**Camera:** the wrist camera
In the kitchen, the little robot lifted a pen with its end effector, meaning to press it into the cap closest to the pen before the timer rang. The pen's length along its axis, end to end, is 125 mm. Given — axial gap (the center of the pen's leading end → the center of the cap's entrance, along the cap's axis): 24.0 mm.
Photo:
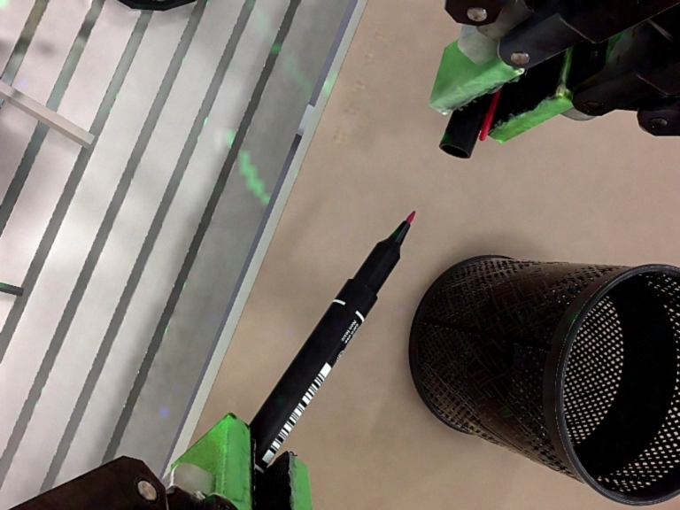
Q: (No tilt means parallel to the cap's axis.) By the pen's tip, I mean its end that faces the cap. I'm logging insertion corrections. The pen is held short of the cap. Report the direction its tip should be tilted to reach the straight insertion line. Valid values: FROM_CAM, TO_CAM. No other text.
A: TO_CAM
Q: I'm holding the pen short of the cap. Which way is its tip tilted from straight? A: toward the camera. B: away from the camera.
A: B
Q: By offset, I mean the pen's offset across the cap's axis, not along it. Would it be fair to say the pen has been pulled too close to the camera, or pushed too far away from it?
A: pulled
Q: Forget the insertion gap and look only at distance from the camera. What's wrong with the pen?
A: Too close to the camera.
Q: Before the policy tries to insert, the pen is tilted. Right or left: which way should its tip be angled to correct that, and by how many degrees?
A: Left, 11 degrees
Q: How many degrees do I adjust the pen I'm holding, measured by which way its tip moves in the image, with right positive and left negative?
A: -11°
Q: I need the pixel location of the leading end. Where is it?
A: (415, 211)
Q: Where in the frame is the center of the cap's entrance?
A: (454, 151)
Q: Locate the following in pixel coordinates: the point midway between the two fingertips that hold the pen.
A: (243, 468)
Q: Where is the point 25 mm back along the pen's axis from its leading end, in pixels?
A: (373, 274)
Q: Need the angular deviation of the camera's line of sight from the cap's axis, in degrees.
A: 72
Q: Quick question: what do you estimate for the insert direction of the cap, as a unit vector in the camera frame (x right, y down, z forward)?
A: [0.37, -0.92, 0.12]
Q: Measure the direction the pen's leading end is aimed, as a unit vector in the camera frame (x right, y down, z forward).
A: [0.54, -0.78, 0.32]
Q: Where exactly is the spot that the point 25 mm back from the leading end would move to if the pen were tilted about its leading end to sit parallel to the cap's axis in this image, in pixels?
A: (386, 285)
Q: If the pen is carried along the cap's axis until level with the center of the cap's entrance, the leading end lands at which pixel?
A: (442, 141)
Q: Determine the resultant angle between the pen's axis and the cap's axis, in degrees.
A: 17
